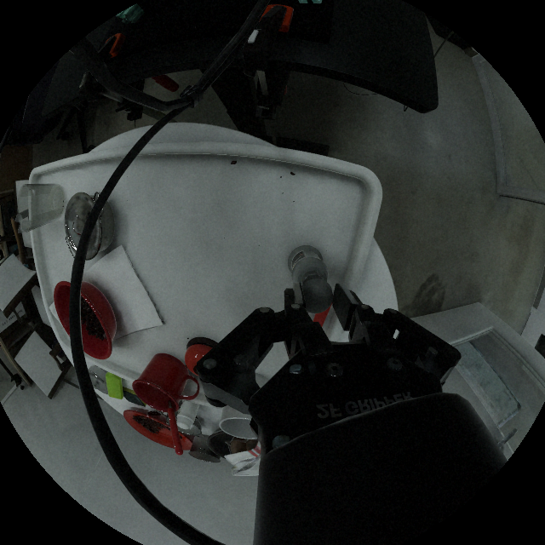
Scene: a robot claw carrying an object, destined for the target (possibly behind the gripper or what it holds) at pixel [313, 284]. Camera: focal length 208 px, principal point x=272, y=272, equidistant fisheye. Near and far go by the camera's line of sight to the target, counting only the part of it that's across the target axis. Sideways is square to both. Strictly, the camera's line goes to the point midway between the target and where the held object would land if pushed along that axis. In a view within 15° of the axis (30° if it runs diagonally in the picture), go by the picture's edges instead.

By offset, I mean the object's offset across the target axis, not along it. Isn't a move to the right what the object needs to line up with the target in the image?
Yes
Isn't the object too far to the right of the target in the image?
No
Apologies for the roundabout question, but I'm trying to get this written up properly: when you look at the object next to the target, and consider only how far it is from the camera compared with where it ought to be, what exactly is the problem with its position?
It's too close to the camera
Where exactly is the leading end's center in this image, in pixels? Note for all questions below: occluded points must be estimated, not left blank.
x=315, y=294
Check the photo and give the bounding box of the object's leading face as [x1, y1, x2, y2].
[298, 278, 332, 309]
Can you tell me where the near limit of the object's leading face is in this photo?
x=309, y=280
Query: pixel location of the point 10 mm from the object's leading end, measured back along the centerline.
x=317, y=300
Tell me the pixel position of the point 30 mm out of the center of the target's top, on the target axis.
x=319, y=299
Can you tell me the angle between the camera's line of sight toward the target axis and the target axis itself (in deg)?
26
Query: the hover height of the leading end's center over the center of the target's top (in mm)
23.5
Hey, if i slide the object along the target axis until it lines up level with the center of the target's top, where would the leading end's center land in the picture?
x=311, y=283
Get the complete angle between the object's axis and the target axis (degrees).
1
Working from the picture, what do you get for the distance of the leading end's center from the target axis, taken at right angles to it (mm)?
2.4
